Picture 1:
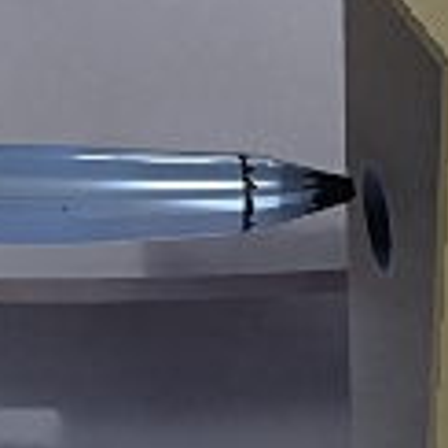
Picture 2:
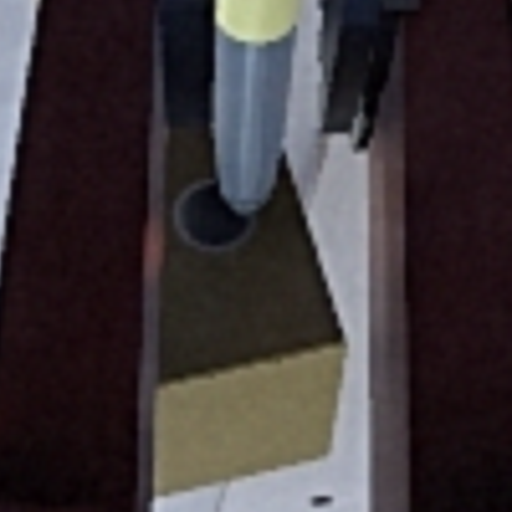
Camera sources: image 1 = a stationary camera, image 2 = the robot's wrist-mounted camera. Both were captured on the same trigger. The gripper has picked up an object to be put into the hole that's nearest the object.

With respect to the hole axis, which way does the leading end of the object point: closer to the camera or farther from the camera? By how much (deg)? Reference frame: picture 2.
Farther, 7°
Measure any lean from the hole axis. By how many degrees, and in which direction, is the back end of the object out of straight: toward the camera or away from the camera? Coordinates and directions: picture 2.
7°, toward the camera
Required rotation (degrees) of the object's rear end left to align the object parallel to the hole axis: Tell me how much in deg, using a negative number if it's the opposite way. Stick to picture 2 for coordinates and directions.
1
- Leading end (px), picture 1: (351, 188)
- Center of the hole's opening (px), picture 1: (376, 218)
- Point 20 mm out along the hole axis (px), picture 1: (147, 248)
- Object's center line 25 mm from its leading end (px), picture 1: (70, 195)
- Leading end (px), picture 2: (244, 210)
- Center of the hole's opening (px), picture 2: (215, 214)
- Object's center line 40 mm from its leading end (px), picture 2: (253, 60)
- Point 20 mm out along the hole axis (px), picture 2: (214, 131)
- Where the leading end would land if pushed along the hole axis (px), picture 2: (244, 215)
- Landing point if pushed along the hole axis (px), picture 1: (365, 186)
